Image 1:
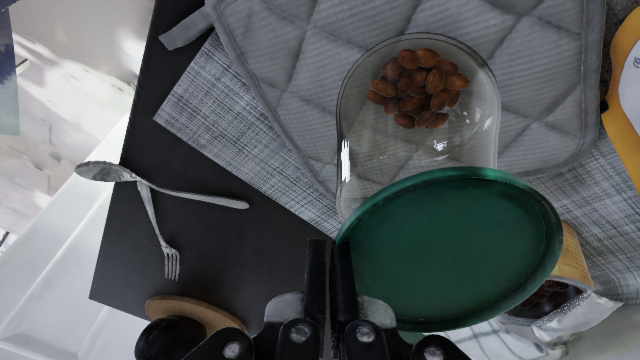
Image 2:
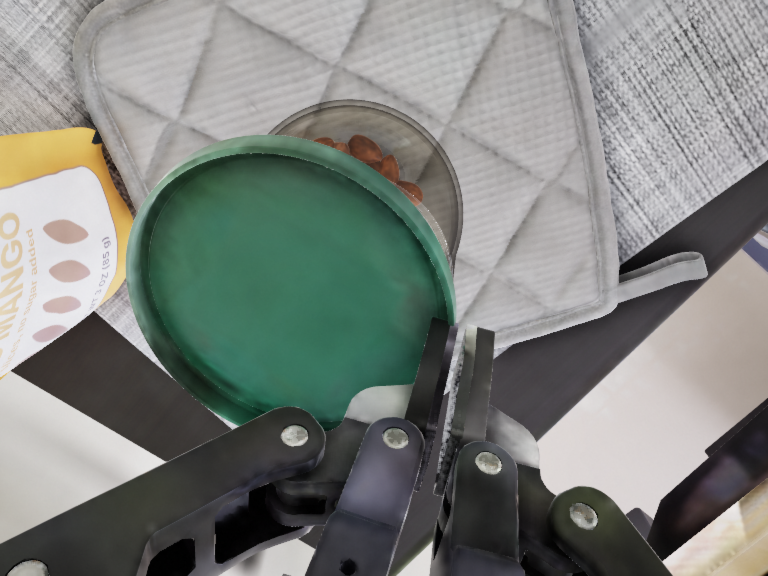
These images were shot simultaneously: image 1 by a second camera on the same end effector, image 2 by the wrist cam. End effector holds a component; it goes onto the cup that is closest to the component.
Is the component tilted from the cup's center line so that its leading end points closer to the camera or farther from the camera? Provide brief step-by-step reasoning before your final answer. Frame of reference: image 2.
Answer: If it were straight, the component would be seen about 25° from end-on
It's seen about 38° from end-on
Its rear end leans 38 - 25 = 13° farther from the camera, so its leading end points closer to the camera
Final answer: closer

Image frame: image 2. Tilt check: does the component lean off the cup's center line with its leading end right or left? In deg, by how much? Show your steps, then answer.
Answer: Leading end at [290, 301]
10 mm back along its center line: [277, 321]
If it were straight, that would be at [285, 317]
The difference has a component of 6.3 px left
At about 3.95 px/mm, that's 6.3 / 3.95 = 1.6 mm
Its rear end leans asin(1.6 / 10) = 9° that way, so its leading end points right
Final answer: 9 degrees right
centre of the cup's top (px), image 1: [411, 211]
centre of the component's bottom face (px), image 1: [438, 257]
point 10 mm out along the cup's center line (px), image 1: [411, 229]
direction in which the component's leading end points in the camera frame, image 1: [-0.01, -0.60, 0.80]
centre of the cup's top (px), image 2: [338, 282]
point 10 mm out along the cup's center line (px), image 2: [335, 295]
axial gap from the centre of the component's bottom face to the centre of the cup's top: 21.2 mm
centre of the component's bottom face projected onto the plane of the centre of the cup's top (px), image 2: [300, 273]
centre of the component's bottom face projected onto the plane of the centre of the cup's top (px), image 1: [437, 217]

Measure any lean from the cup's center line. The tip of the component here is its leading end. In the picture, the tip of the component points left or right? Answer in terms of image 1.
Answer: left

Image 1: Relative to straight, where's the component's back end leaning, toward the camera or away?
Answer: It's leaning toward the camera.
